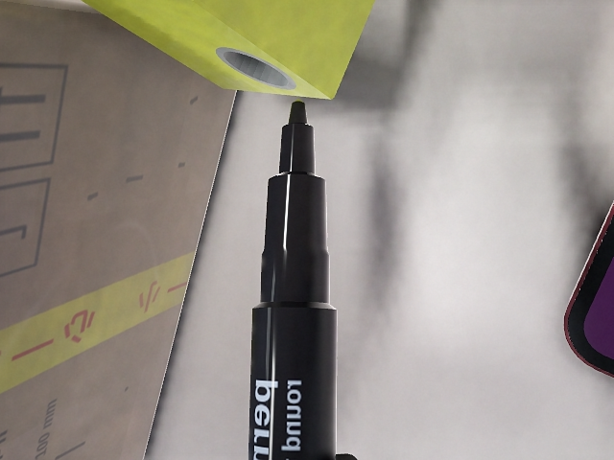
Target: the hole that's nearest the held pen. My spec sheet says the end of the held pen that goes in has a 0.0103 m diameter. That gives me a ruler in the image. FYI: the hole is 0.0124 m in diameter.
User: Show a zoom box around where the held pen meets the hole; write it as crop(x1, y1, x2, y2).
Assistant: crop(120, 0, 430, 310)
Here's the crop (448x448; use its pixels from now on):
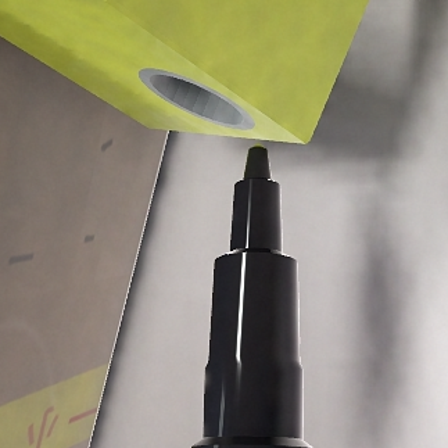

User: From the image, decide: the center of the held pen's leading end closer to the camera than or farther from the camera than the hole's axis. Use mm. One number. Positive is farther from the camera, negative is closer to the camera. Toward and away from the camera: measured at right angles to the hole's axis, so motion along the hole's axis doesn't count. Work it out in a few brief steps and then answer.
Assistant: Leading end at (258,142), hole at (196,100)
Gap along the axis ≈ 2.0 mm
Pushed straight in, it lands at (264,127)
Its miss has a component of 3.1 px closer to the camera
Scale that way ≈ 2.1 px/mm
Offset = 3.1 / 2.1 = 1.5 mm
So: -1.5

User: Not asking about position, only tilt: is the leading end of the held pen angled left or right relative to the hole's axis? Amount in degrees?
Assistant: 21° left

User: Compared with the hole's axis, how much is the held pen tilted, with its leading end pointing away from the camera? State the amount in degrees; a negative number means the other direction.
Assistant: +9

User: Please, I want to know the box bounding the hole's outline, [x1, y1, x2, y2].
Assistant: [149, 74, 243, 124]

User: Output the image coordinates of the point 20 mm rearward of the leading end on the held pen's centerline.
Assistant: (255,303)

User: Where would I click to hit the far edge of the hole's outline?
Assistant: (193,112)

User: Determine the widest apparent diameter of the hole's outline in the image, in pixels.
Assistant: 103

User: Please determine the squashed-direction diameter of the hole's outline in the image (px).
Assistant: 26

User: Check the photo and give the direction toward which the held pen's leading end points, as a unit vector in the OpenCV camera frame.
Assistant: [0.01, -0.99, 0.17]
